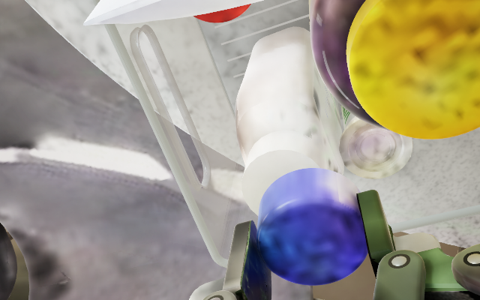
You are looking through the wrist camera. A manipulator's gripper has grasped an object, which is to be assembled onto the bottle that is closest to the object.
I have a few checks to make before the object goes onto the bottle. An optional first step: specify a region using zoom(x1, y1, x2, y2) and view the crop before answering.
zoom(200, 70, 430, 300)
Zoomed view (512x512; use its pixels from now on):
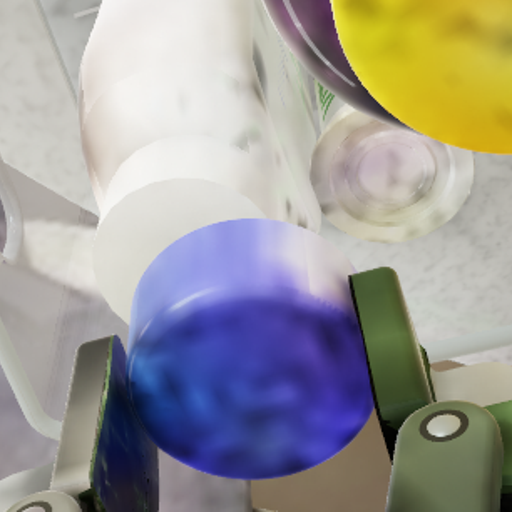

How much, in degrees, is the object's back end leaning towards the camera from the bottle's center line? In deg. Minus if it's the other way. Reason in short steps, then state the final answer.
If it were straight, the object would be seen about 34° from end-on
It's seen about 40° from end-on
Its back end leans 40 - 34 = 6° away from the camera, so its leading end points towards the camera
Answer: -6

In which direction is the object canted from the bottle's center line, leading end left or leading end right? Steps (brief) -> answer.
Leading end at [248, 318]
10 mm back along its center line: [251, 360]
If it were straight, that would be at [249, 355]
The difference has a component of 2.5 px right
At about 6.56 px/mm, that's 2.5 / 6.56 = 0.4 mm
Its back end leans asin(0.4 / 10) = 2° that way, so its leading end points left
Answer: left

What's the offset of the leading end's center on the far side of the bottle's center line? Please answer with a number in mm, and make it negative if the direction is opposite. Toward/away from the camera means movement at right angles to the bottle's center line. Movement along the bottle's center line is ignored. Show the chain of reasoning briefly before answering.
Leading end at [248, 318], bottle at [187, 264]
Gap along the axis ≈ 29.4 mm
Pushed straight on, it lands at [246, 226]
Its miss has a component of 40.0 px towards the camera
Scale that way ≈ 4.69 px/mm
Offset = 40.0 / 4.69 = 8.5 mm
Answer: -8.5

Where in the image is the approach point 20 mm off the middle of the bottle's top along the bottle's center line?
[184, 326]

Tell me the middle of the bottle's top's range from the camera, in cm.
23.9 cm

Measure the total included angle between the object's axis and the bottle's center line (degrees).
6°
